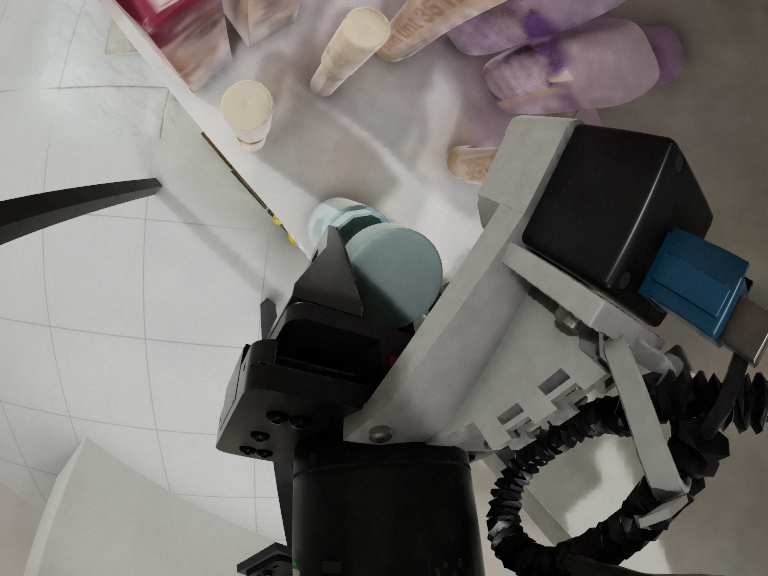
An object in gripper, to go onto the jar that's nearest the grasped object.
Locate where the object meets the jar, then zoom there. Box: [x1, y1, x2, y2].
[300, 190, 460, 350]
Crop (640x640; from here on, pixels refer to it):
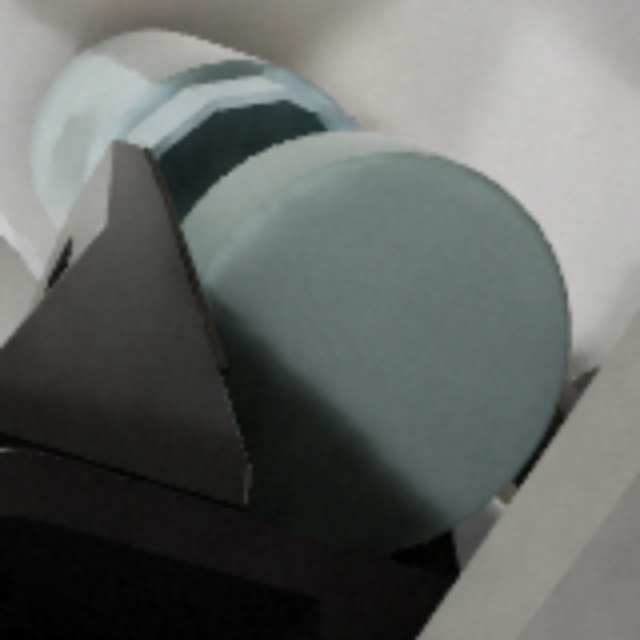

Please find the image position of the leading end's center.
x=334, y=321

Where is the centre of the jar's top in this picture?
x=264, y=235

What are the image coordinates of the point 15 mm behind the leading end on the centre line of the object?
x=384, y=363

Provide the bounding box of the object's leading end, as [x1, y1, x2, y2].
[144, 129, 509, 499]

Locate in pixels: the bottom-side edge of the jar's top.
x=266, y=374

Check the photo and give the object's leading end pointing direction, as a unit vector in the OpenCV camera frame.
[-0.33, -0.32, 0.89]

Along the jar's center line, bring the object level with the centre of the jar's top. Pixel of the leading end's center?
x=271, y=269

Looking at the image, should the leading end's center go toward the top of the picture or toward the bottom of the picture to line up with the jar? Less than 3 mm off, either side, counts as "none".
up

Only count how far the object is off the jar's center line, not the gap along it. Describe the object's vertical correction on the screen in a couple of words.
Move it up

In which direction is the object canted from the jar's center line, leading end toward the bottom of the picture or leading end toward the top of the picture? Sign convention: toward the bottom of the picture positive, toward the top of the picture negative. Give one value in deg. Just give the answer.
0
